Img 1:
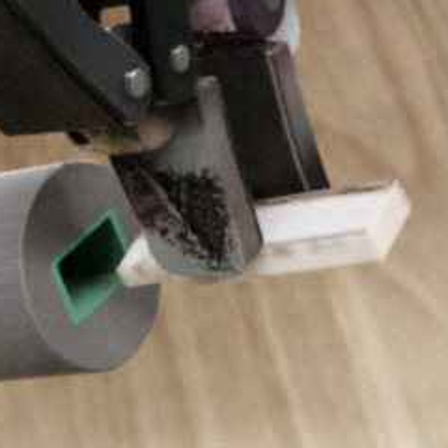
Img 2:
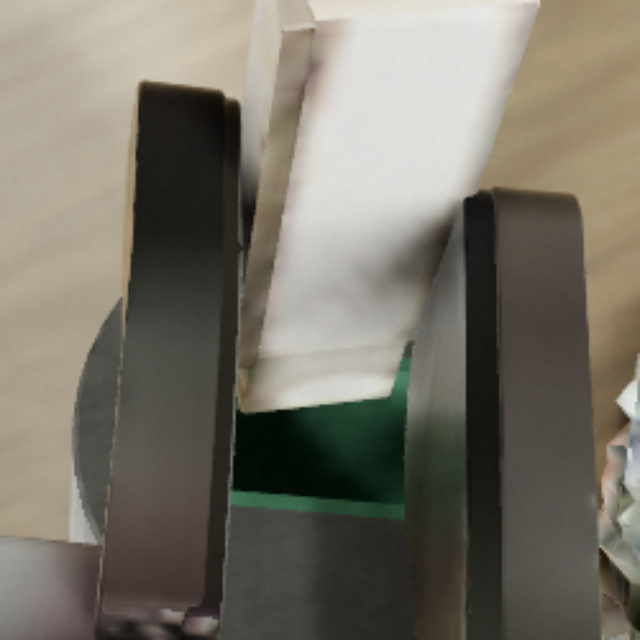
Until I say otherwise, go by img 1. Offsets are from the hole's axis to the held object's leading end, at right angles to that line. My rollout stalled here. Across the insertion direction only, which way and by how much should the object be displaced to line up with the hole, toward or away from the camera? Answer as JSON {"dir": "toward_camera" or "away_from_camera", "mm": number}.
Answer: {"dir": "toward_camera", "mm": 3}
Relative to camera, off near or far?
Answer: Far
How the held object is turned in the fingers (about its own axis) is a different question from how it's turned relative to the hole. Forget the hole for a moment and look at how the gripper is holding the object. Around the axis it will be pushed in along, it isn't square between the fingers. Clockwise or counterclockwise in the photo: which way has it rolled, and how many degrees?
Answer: counterclockwise, 12.3 degrees
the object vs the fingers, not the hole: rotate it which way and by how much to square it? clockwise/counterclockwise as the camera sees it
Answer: clockwise, 12.3°
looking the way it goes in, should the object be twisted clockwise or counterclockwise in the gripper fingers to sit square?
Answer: clockwise
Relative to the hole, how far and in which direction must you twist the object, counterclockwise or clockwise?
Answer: Twist it 14.7° clockwise.
